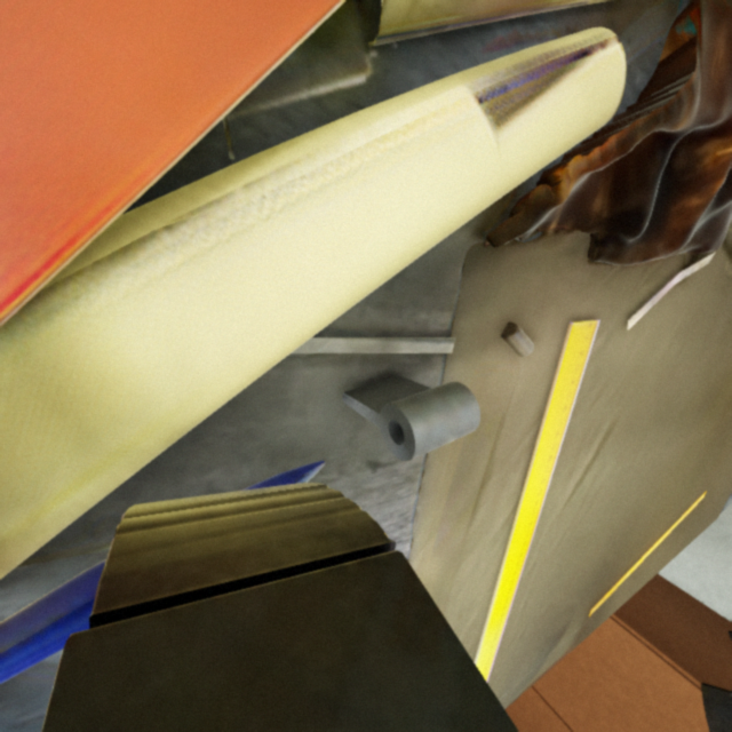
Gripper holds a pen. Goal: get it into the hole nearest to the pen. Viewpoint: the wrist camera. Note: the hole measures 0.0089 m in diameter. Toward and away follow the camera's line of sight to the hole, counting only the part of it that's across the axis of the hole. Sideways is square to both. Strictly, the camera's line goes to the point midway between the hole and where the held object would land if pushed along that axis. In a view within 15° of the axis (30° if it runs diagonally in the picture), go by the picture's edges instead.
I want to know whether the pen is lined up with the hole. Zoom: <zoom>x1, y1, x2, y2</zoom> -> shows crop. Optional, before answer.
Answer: <zoom>200, 320, 420, 540</zoom>
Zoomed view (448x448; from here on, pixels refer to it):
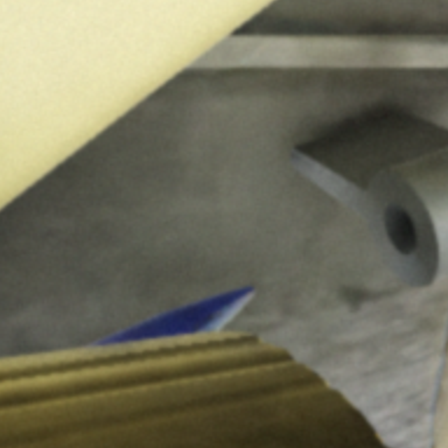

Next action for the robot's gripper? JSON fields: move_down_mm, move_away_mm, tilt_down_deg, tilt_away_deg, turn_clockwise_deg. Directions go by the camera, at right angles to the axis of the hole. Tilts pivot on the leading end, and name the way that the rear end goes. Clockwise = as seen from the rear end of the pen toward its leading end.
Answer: {"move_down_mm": -0.3, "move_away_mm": -0.2, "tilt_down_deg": -6, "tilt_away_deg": 27, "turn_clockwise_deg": 0}

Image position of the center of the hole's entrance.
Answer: (399, 229)

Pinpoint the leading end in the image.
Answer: (252, 290)

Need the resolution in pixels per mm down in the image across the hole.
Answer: 6.2

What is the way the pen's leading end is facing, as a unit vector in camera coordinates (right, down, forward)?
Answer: [0.52, -0.14, 0.84]

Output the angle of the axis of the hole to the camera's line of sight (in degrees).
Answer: 59.1°

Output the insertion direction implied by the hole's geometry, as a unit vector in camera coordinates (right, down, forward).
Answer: [0.84, -0.23, 0.50]

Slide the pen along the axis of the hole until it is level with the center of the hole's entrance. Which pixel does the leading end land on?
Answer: (399, 231)

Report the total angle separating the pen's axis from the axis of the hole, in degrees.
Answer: 27.5°
